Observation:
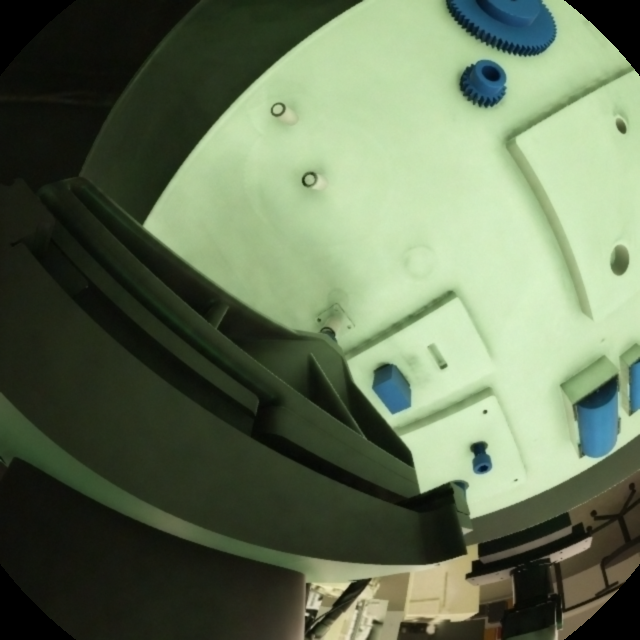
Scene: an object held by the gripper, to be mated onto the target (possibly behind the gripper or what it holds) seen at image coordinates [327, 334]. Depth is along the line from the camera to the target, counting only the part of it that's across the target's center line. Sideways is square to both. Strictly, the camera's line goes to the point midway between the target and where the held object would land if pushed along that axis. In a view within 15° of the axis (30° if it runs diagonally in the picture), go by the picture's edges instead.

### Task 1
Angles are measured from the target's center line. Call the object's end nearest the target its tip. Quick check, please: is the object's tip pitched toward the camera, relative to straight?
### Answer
No
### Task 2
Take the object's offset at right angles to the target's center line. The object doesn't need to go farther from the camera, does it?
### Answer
No, it doesn't.
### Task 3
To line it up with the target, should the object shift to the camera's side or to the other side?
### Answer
the camera's side
